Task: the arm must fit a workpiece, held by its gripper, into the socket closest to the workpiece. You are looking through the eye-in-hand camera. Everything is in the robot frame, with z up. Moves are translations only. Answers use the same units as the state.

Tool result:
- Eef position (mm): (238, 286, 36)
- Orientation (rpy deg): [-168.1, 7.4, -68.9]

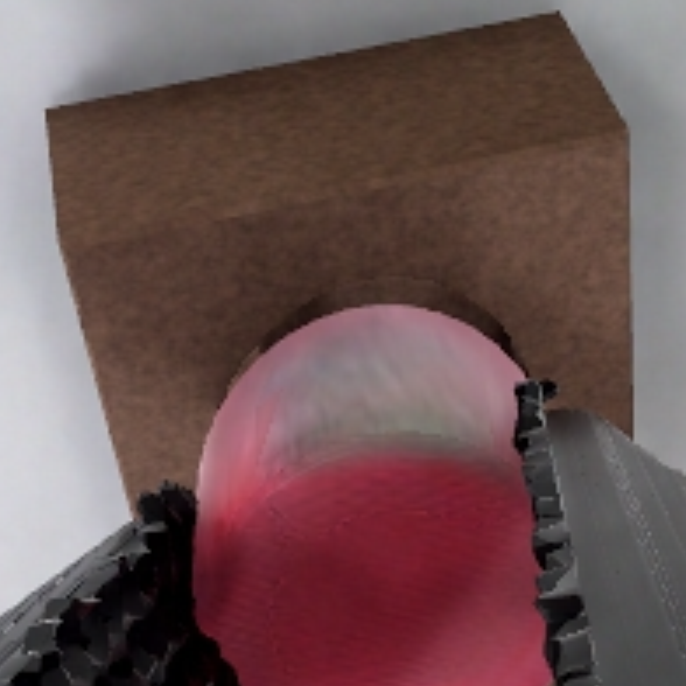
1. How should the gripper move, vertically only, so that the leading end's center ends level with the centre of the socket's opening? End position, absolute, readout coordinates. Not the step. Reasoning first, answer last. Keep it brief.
Now at (238, 286, 36)
Move by (0, 0, -14)
x: 238 + 0 = 238
y: 286 + 0 = 286
z: 36 - 14 = 22
Answer: (238, 286, 22)
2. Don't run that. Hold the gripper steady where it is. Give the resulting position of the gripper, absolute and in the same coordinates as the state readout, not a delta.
(238, 286, 36)
